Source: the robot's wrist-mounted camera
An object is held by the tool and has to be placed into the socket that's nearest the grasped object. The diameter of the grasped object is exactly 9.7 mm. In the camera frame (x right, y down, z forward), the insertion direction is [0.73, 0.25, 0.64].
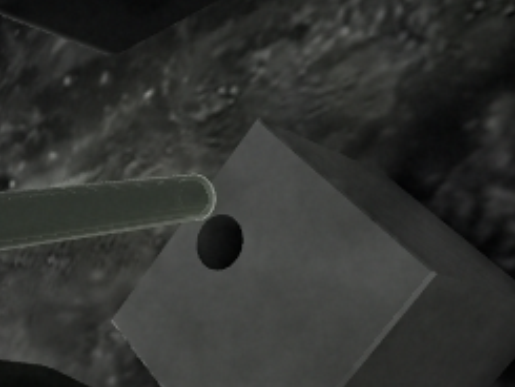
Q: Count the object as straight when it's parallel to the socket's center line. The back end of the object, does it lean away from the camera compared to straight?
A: No
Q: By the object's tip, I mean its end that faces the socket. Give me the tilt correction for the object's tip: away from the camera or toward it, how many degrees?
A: Toward the camera, 11°
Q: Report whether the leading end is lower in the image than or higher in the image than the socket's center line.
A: higher
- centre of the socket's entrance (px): [219, 242]
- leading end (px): [195, 197]
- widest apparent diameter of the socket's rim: 56 px
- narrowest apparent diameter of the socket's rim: 45 px
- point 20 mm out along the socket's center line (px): [160, 224]
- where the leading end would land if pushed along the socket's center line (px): [225, 207]
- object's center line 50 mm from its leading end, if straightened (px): [24, 140]
